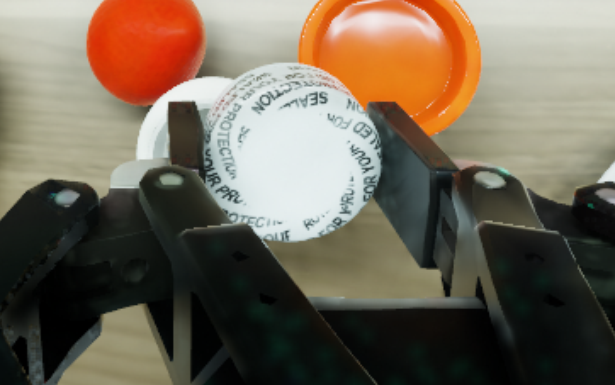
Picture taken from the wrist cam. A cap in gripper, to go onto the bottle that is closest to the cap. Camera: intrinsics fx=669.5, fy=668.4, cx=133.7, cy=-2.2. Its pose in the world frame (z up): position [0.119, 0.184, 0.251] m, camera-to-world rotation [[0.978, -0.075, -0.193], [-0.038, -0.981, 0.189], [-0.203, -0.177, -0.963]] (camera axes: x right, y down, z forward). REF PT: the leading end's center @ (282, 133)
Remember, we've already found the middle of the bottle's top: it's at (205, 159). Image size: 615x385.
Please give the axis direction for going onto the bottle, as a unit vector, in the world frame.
[0.00, 0.00, -1.00]

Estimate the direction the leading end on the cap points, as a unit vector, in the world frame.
[-0.13, 0.44, -0.89]

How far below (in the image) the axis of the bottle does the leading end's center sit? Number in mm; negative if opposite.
-6.9

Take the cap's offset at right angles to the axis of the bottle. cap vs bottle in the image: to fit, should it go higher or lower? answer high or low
low

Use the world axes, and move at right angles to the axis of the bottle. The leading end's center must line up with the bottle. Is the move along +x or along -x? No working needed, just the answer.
-x

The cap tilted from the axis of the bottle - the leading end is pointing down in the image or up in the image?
up

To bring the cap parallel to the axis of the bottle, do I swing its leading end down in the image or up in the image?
down

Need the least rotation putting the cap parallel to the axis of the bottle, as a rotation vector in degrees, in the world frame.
[-26, -8, 0]

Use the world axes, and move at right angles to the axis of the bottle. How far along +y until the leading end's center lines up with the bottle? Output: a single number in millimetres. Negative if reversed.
-6.2

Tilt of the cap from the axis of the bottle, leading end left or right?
left

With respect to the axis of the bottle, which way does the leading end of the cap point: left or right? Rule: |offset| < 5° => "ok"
left
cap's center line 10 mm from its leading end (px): (290, 152)
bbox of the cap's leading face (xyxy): [205, 61, 360, 200]
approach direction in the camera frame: [0.20, 0.18, 0.96]
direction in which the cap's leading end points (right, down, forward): [0.04, -0.27, 0.96]
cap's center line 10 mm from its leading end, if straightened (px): (283, 133)
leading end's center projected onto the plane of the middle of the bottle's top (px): (282, 132)
